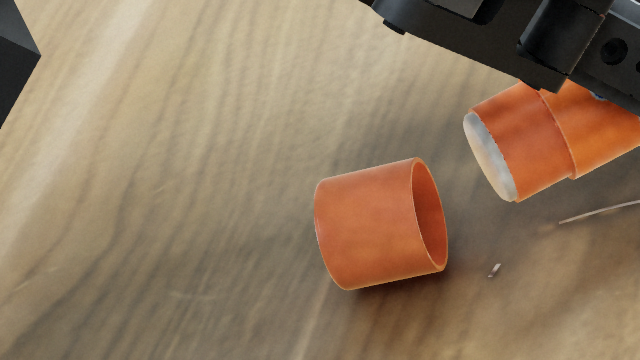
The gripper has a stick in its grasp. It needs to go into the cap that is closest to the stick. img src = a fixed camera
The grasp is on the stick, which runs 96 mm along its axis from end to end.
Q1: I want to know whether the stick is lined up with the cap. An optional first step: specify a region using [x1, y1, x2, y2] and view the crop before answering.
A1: [300, 0, 640, 340]
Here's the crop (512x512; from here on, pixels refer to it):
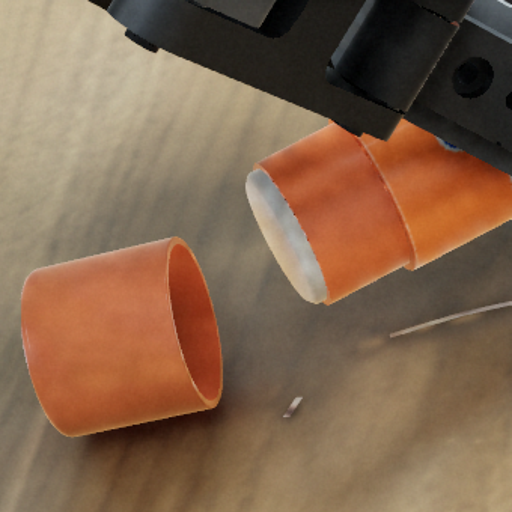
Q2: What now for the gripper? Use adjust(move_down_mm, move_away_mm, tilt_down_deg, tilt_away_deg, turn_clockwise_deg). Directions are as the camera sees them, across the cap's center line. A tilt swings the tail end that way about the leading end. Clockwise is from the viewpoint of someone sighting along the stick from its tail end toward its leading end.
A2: adjust(9.4, -1.6, 15, -21, 0)
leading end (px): (277, 241)
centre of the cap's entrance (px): (195, 322)
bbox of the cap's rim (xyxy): [168, 243, 220, 400]
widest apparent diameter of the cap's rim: 160 px
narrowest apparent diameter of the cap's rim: 40 px
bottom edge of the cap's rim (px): (212, 400)
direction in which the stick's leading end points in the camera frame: [-0.88, 0.46, -0.08]
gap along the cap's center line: 15.3 mm
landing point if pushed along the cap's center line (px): (184, 262)
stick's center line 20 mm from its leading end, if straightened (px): (401, 213)
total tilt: 26°
